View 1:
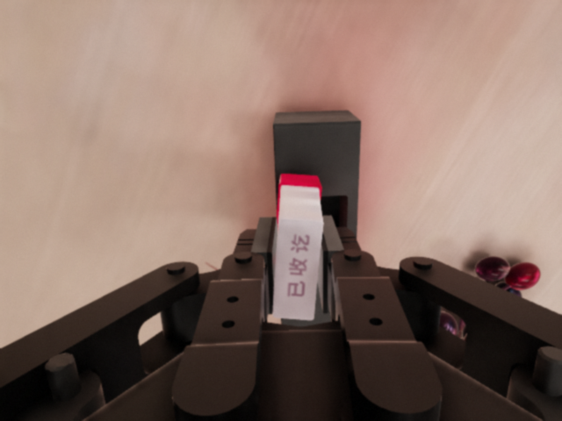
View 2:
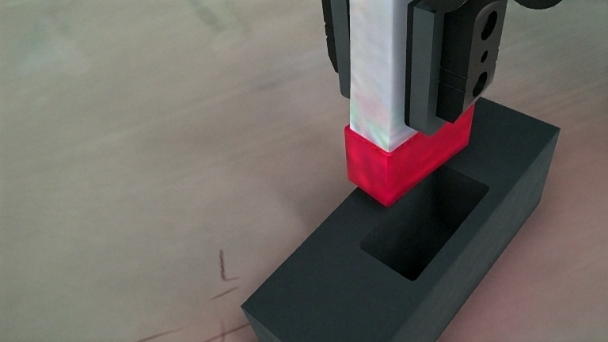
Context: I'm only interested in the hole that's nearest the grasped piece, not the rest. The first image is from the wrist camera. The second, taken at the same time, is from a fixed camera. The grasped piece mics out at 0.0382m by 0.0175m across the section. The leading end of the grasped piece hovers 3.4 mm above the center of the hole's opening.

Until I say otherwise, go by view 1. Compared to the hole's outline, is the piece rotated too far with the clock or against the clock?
with
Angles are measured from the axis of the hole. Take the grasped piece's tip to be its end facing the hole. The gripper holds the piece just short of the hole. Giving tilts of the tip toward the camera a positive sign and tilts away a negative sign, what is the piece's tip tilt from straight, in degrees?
-5°
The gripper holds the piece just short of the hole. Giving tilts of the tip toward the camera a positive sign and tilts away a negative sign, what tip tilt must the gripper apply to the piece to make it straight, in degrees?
+5°
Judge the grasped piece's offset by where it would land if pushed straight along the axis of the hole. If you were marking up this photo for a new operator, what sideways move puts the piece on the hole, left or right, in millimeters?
Right, 13.0 mm
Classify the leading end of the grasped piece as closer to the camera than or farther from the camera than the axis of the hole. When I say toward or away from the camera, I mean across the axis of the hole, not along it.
Closer
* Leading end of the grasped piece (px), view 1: [295, 214]
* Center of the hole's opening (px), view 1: [326, 235]
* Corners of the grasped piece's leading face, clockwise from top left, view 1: [280, 172], [318, 175], [310, 253], [274, 250]
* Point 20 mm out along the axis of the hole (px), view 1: [330, 254]
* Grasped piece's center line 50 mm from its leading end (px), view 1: [297, 254]
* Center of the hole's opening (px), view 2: [425, 216]
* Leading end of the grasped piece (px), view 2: [408, 161]
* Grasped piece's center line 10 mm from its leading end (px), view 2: [410, 137]
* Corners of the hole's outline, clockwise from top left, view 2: [435, 160], [491, 187], [413, 283], [356, 246]
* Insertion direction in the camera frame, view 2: [0.16, 0.65, 0.75]
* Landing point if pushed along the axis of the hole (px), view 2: [409, 168]
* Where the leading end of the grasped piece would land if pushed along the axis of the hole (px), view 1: [295, 211]
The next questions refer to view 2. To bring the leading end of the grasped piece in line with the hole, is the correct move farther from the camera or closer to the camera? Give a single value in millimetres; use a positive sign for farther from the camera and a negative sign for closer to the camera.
-18.7
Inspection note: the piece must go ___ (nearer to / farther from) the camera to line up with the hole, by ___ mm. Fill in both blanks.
Nearer to, 18.7 mm
